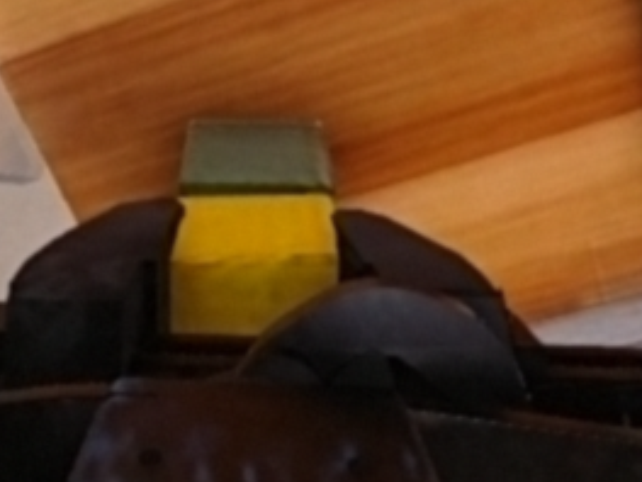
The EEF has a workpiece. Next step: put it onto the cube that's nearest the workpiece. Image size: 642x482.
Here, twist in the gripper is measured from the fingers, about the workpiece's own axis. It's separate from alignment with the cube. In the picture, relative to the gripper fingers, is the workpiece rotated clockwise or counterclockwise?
It's rotated counterclockwise.
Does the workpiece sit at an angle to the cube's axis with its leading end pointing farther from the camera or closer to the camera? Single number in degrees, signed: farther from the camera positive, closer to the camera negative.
11
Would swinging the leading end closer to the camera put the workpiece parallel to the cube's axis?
Yes
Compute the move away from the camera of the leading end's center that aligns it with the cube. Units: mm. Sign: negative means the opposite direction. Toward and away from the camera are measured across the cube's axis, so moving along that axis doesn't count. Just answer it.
0.0
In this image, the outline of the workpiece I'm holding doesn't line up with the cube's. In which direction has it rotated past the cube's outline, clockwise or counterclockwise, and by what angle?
Counterclockwise, 2°.
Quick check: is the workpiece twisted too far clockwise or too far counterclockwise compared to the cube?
counterclockwise
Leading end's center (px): (254, 267)
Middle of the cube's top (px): (256, 248)
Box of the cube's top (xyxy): [177, 181, 337, 311]
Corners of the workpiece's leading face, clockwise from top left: (175, 195), (330, 191), (332, 337), (182, 339)
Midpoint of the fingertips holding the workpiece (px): (254, 274)
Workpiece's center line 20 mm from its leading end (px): (255, 320)
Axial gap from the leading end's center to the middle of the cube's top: 6.0 mm
